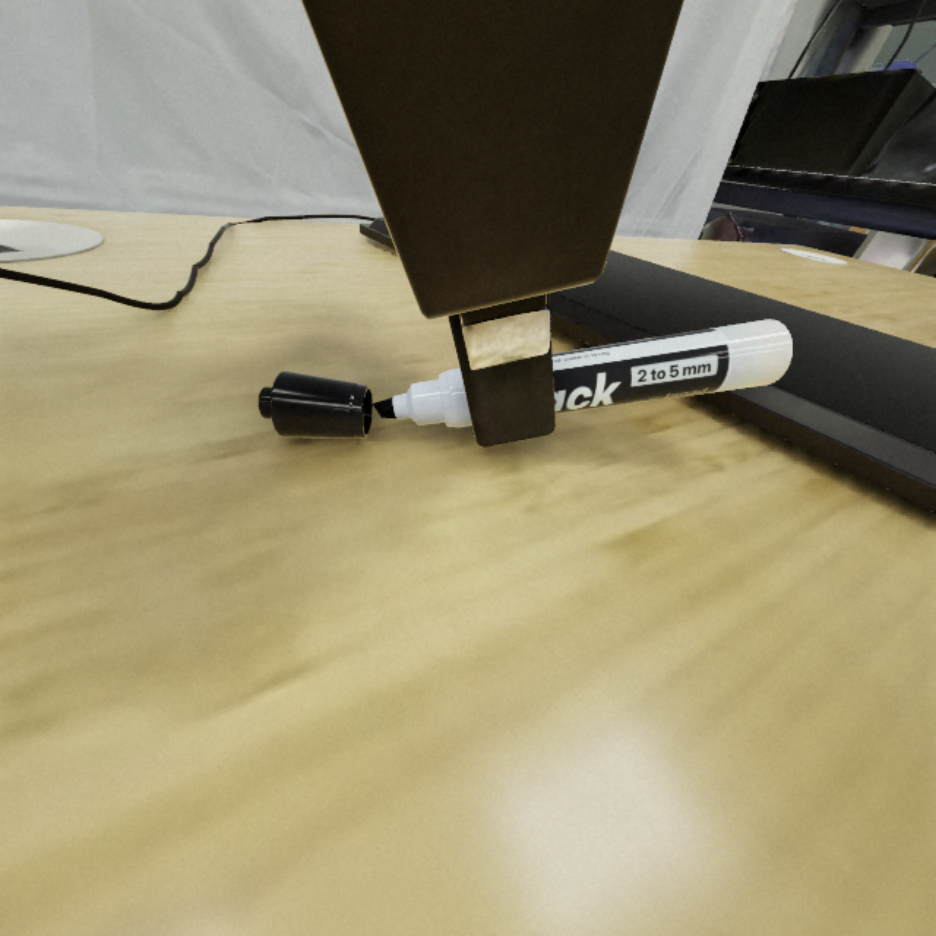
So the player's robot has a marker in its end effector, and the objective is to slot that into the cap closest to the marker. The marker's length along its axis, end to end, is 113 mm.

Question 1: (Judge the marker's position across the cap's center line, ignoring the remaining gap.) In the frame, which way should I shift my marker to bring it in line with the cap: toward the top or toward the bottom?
bottom
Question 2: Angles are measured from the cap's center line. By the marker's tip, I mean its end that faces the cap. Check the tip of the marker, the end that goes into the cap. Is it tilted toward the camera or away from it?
Away from it
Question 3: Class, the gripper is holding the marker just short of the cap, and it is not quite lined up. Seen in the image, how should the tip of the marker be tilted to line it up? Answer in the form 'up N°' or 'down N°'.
up 13.5°
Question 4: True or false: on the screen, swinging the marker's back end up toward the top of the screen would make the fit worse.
True
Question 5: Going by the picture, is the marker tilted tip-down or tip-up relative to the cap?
tip-down
